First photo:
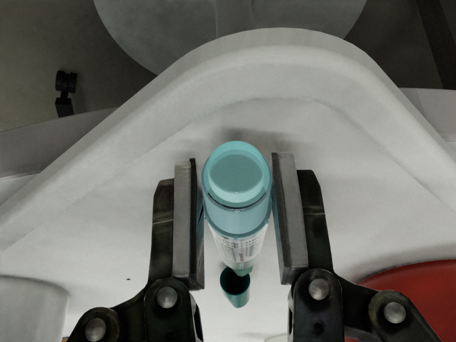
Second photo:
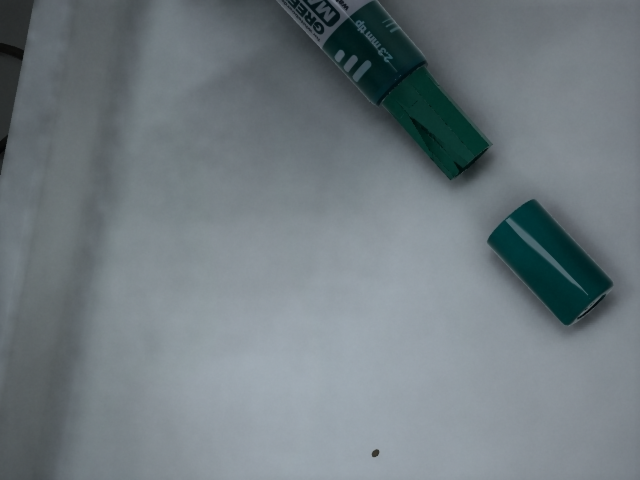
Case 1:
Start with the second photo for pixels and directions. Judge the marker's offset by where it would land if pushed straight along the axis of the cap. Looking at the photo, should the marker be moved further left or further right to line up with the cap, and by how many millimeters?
Further left, 3 mm

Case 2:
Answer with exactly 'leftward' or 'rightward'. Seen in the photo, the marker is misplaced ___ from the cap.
rightward

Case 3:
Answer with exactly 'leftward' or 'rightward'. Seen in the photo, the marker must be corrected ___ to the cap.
leftward

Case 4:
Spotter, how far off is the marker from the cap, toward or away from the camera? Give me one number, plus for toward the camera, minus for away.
-4 mm

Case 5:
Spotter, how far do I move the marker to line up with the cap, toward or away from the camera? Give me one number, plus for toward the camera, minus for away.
+4 mm

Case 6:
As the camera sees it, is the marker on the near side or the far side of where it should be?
the far side

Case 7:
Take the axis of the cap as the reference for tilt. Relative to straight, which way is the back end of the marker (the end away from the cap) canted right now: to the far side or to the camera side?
Camera side

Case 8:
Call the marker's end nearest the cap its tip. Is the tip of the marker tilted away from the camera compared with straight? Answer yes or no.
yes
